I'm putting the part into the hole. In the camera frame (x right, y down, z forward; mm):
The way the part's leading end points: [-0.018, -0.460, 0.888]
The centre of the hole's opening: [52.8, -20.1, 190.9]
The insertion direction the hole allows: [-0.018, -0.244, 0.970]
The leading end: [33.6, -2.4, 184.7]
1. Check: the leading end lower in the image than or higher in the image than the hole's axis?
Lower
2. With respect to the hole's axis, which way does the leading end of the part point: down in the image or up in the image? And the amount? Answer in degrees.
13° up
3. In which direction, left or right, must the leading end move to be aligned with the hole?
Right
